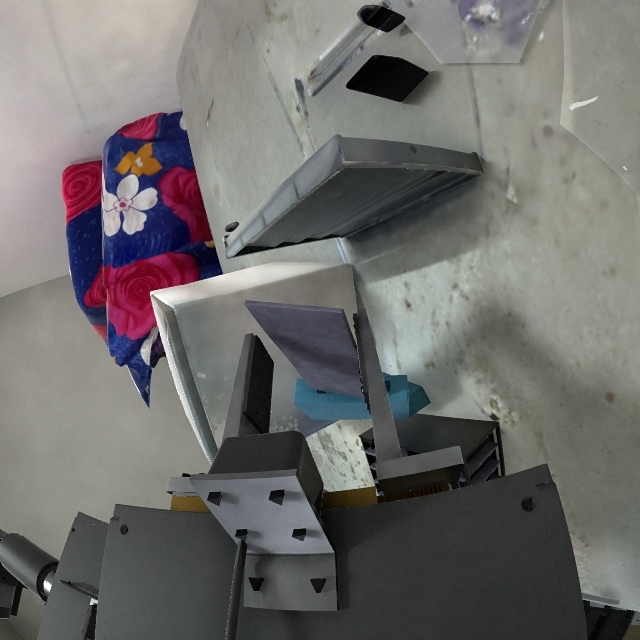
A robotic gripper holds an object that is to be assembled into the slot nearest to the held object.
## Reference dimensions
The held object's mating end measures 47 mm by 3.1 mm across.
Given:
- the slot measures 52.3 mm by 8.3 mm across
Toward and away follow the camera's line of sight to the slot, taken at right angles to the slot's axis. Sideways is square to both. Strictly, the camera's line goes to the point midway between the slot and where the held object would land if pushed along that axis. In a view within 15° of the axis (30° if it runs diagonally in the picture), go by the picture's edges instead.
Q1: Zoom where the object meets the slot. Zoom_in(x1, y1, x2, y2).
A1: zoom_in(280, 260, 460, 440)
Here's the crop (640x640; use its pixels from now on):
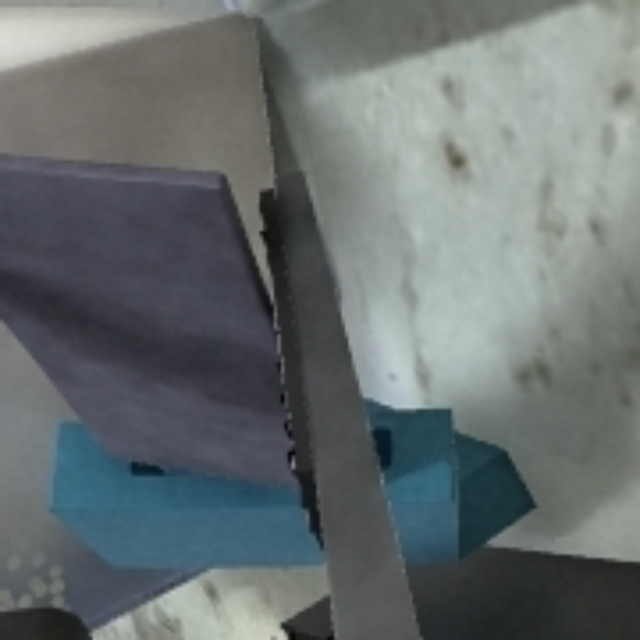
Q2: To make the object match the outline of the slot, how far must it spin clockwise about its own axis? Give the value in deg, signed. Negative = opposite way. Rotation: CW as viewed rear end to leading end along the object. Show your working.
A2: Across its leading end, its midline runs from (112, 452) to (338, 491)
Matched to the slot, that would run from (107, 473) to (341, 468)
So it's rolled about 11° clockwise
=> -11
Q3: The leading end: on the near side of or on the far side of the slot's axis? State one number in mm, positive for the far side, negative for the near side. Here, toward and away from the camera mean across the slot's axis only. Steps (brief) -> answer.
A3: Leading end at (222, 471), slot at (259, 453)
Gap along the axis ≈ 1.6 mm
Pushed straight in, it lands at (223, 474)
Its miss has a component of 0.6 px to the near side
Scale that way ≈ 4.71 px/mm
Offset = 0.6 / 4.71 = 0.1 mm
=> -0.1
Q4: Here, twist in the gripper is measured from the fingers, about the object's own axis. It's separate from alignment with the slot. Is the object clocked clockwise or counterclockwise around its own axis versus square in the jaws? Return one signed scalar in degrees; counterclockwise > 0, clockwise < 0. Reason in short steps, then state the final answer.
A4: Across its leading end, its midline runs from (112, 452) to (338, 491)
Square in the fingers, that would run from (107, 491) to (339, 449)
So it's rolled about 21° clockwise
=> -21
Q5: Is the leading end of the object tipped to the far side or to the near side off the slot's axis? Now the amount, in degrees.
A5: 1° to the near side
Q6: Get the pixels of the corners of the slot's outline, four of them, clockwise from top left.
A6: (132, 436), (392, 427), (392, 468), (129, 475)
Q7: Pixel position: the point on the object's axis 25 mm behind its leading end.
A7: (192, 424)
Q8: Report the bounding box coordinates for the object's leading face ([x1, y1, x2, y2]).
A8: [110, 446, 339, 497]
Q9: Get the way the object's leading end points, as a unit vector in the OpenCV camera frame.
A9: [0.26, 0.52, 0.81]
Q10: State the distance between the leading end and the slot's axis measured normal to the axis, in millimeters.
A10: 8.1
